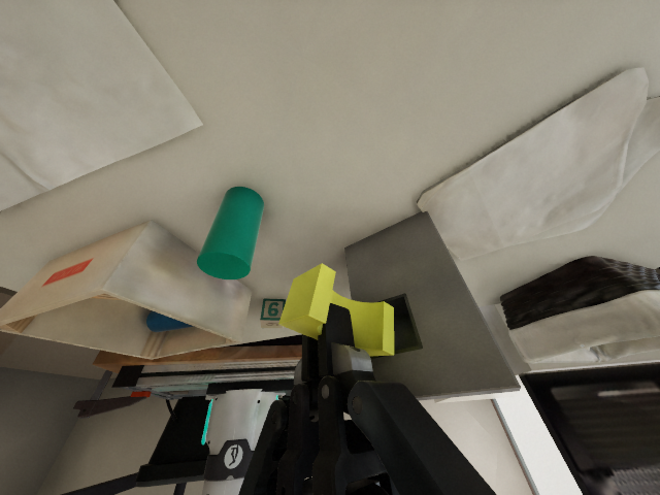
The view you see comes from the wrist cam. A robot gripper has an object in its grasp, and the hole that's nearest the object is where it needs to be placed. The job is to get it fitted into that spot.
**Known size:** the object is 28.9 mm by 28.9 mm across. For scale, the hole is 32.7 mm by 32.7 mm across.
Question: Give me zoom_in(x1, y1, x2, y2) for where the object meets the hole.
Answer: zoom_in(280, 230, 470, 420)
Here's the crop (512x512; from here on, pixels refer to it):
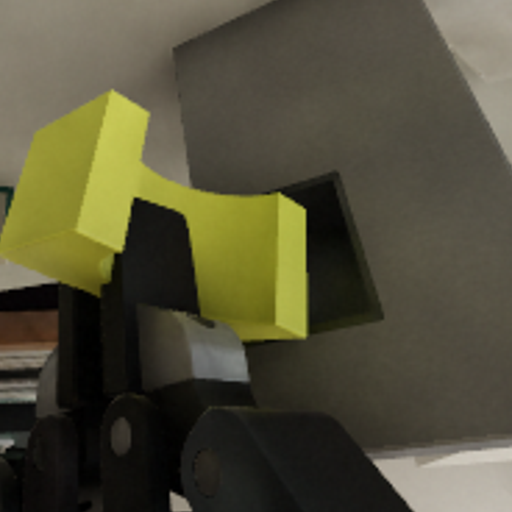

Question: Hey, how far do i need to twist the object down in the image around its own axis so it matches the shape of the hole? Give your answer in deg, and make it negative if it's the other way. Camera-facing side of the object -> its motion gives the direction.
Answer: -11

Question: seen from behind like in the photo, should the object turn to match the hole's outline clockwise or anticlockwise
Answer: anticlockwise

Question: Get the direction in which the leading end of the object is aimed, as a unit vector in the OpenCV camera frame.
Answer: [0.76, 0.51, 0.42]

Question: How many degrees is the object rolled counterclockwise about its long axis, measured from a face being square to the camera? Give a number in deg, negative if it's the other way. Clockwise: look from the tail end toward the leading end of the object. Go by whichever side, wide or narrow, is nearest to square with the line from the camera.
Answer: 26

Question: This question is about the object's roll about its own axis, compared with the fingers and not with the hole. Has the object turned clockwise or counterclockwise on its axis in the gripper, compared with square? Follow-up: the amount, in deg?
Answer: 11 degrees clockwise

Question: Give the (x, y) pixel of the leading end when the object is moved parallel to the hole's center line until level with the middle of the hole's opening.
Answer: (275, 286)

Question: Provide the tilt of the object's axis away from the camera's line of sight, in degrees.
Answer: 44

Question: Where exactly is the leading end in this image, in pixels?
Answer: (256, 276)

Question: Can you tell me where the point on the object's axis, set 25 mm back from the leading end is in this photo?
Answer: (181, 238)

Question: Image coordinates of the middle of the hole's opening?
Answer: (289, 257)

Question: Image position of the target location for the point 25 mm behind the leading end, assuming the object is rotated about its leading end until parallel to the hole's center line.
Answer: (205, 249)

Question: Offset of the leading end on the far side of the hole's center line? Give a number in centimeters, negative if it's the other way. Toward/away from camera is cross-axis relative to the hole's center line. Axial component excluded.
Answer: 0.00

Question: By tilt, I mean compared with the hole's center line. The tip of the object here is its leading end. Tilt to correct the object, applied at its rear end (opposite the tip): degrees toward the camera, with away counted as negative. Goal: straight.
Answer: 17°

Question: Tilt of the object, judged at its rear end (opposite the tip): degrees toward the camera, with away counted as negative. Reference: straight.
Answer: -17°

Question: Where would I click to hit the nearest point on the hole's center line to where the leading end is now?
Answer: (271, 245)

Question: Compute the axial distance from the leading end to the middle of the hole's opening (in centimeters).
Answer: 1.14

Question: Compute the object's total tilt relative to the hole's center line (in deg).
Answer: 17
